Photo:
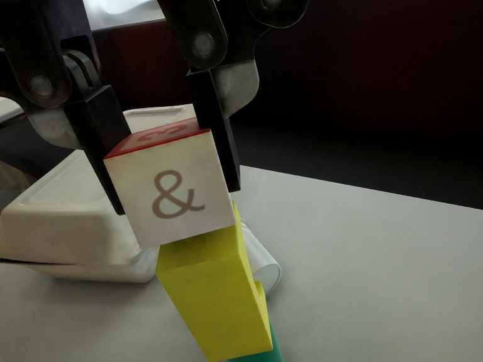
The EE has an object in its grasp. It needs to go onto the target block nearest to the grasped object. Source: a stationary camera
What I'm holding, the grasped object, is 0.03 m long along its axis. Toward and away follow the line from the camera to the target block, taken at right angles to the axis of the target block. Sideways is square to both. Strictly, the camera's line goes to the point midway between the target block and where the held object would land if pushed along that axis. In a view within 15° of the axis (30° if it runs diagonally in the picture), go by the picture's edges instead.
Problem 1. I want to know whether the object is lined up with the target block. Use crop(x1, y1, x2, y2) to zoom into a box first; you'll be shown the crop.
crop(40, 80, 290, 330)
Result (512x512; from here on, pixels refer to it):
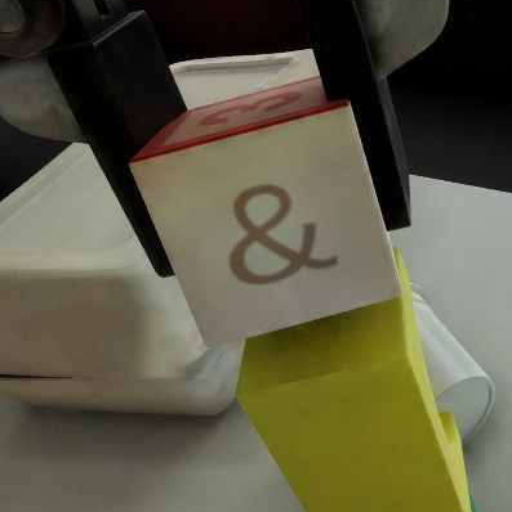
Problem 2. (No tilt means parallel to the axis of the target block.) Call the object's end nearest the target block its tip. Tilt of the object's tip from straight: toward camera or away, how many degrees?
Toward, 12°
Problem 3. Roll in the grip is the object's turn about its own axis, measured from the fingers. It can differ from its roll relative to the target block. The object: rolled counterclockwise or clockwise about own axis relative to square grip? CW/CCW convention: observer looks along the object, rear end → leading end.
counterclockwise
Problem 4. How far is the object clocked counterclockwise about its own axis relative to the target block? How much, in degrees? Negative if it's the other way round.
+6
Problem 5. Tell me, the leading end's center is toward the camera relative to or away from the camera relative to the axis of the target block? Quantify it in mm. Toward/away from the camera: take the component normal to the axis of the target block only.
0 mm
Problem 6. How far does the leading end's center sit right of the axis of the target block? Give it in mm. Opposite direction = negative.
0
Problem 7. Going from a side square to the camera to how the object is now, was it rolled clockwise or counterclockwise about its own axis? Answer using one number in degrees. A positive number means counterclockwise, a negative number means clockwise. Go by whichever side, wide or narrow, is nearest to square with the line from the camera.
-10
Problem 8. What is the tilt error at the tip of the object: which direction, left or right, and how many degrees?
Left, 4°
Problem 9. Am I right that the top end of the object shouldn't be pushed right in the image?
Yes
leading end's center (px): [308, 278]
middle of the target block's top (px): [323, 313]
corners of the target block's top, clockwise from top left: [255, 278], [399, 244], [408, 356], [232, 396]
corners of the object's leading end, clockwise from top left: [232, 264], [386, 222], [404, 297], [205, 351]
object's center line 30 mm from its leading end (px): [250, 108]
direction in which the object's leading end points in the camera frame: [0.23, 0.90, 0.37]
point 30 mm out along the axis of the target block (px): [261, 171]
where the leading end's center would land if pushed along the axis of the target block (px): [322, 312]
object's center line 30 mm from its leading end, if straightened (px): [240, 124]
